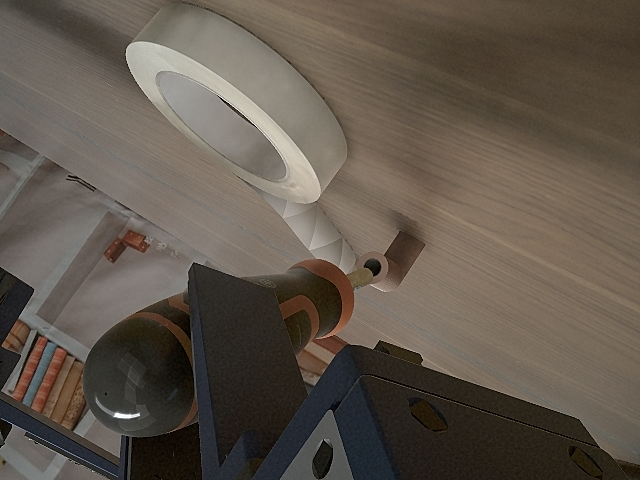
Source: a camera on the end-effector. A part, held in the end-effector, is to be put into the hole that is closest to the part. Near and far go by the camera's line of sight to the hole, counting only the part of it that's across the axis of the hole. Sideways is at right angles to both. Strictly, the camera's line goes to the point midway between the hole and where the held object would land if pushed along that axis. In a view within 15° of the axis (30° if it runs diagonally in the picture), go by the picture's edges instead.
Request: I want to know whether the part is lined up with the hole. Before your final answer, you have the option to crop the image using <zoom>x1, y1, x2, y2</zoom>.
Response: <zoom>320, 240, 420, 340</zoom>
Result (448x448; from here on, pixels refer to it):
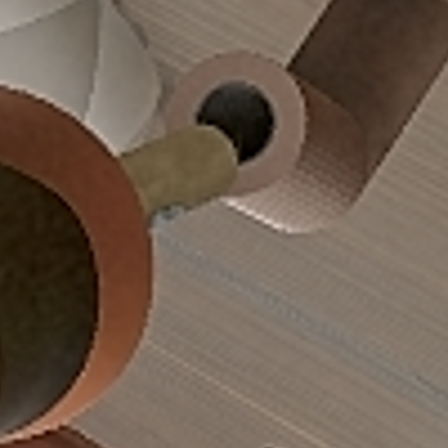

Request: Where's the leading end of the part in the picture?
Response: (201, 162)

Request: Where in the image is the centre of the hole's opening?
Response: (234, 123)

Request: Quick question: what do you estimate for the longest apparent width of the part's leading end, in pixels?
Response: 78

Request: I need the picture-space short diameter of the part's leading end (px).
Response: 70

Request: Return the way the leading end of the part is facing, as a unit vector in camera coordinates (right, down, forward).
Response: [0.44, -0.12, 0.89]

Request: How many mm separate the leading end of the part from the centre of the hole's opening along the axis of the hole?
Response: 21 mm

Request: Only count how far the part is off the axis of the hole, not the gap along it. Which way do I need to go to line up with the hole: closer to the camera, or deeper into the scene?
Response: Deeper into the scene.

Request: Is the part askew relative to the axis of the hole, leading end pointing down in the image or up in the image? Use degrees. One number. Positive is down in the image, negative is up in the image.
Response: -19.1

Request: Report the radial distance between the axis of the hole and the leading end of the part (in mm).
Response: 8
